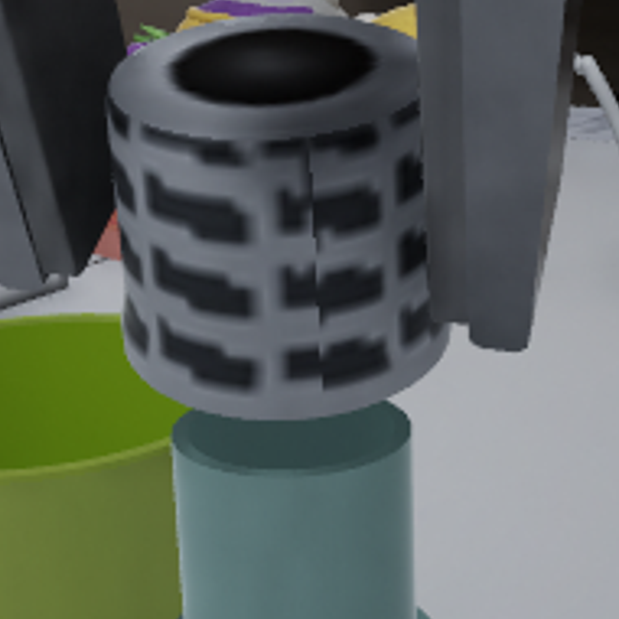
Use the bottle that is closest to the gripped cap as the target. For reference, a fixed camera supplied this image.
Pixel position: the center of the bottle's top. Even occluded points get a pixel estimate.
x=290, y=427

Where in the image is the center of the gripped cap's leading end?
x=286, y=324

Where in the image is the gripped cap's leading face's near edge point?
x=290, y=421

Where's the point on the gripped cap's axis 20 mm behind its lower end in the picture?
x=273, y=104

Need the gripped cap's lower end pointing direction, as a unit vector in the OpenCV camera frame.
[0.08, 0.86, 0.50]

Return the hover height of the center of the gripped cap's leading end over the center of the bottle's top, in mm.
7.9 mm

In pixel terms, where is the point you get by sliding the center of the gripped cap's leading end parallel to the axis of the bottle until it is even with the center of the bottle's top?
x=290, y=412

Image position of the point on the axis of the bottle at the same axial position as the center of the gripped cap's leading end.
x=286, y=337

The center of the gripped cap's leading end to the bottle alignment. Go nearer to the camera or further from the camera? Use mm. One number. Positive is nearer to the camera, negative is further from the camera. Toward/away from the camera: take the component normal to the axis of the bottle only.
3.4

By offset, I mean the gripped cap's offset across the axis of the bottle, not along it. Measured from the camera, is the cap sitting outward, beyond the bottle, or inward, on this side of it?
Outward

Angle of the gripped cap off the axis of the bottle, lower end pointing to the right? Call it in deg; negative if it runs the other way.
1

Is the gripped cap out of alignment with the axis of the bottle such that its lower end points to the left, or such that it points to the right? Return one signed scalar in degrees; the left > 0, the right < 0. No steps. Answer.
-1

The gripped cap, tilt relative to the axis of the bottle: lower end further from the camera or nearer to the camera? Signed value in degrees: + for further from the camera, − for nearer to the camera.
14

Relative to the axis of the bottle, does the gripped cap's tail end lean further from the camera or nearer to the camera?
nearer
